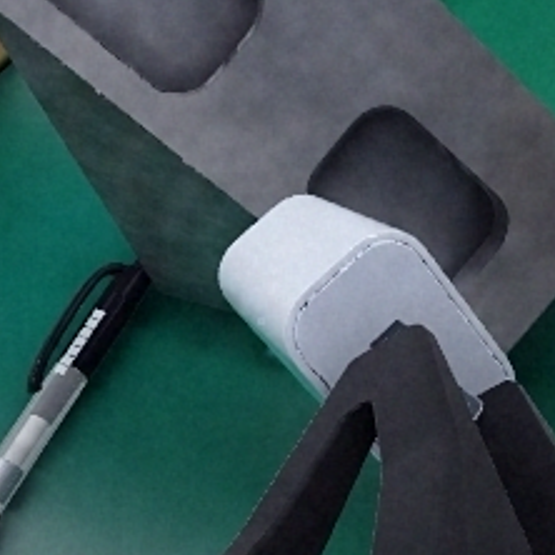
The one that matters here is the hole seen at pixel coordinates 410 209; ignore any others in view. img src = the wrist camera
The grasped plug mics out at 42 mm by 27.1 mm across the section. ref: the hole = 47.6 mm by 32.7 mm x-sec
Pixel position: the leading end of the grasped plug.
[319, 301]
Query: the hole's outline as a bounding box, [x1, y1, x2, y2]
[288, 87, 524, 322]
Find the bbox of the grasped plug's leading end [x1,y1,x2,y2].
[217, 194, 410, 399]
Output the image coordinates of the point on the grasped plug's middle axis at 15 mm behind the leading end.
[346, 319]
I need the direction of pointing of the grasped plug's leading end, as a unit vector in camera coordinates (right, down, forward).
[-0.40, -0.22, 0.89]
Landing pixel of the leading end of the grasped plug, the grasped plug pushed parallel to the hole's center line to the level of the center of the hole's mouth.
[295, 265]
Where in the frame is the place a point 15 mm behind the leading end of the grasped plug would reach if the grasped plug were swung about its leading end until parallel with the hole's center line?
[334, 322]
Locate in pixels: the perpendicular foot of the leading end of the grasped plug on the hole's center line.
[452, 236]
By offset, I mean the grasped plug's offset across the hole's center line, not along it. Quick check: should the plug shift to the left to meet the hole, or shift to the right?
It should shift to the right.
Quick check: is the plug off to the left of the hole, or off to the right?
It's off to the left.
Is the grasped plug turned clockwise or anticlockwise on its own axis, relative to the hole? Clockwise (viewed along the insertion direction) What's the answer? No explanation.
clockwise
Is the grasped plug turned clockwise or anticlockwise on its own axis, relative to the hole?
clockwise
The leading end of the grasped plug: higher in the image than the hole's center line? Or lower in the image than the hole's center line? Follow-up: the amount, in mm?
lower, 12 mm
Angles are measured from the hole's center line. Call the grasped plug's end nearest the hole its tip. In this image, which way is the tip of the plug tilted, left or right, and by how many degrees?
Left, 9 degrees
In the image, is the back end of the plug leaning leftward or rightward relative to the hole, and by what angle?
Rightward, 9°
